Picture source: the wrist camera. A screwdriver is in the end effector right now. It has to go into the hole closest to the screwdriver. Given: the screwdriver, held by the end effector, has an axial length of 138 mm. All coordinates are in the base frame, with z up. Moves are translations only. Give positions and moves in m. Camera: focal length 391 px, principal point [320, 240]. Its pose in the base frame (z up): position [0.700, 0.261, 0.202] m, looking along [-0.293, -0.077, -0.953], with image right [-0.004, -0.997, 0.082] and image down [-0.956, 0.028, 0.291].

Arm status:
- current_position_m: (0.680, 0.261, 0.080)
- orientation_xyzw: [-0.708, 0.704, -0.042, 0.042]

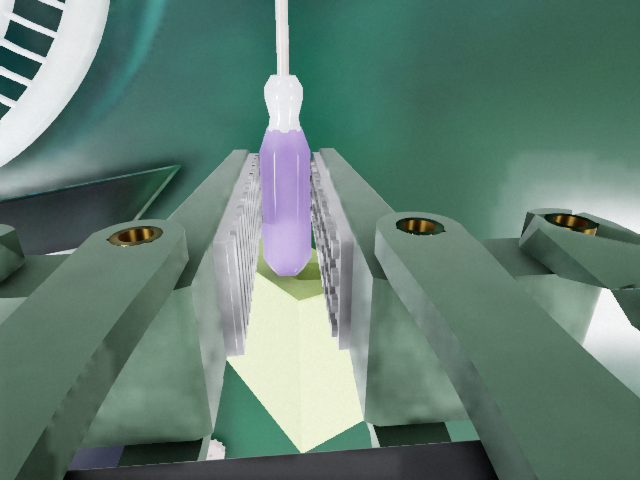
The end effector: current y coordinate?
0.261
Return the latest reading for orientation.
[-0.708, 0.704, -0.042, 0.042]
